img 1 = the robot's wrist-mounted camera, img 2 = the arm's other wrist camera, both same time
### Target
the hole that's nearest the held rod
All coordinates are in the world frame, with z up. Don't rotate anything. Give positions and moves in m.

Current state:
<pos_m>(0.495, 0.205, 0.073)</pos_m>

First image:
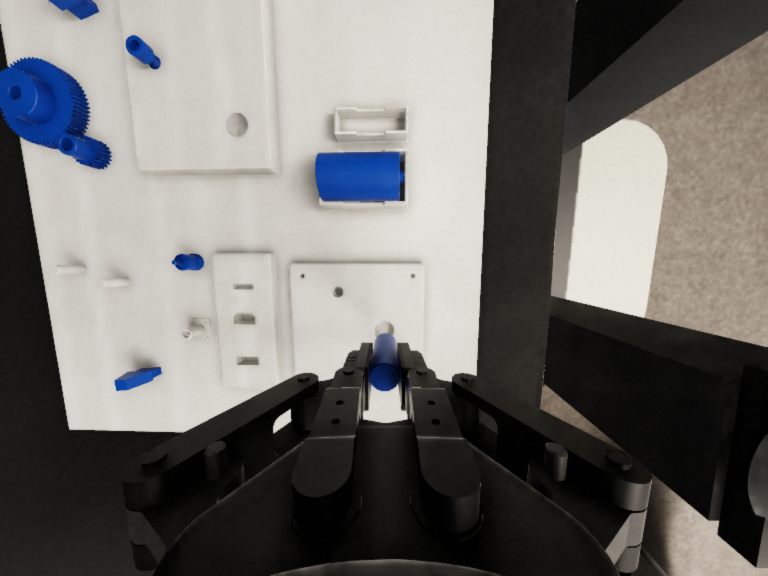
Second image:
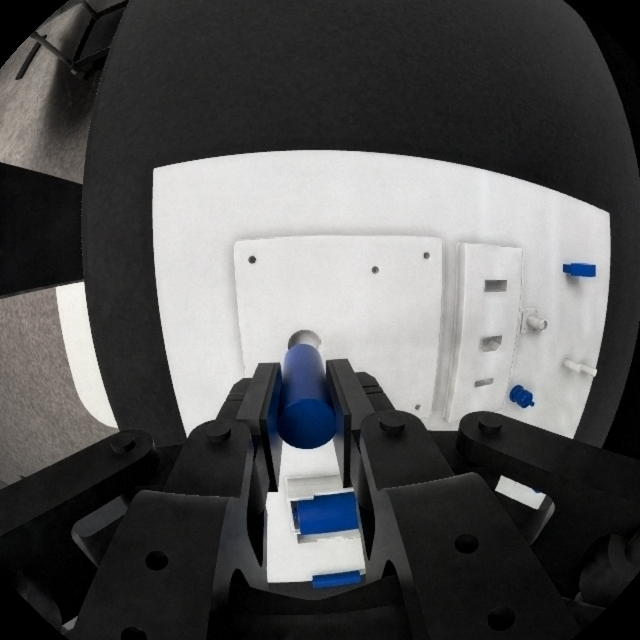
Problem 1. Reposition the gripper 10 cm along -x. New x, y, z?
(0.395, 0.205, 0.073)
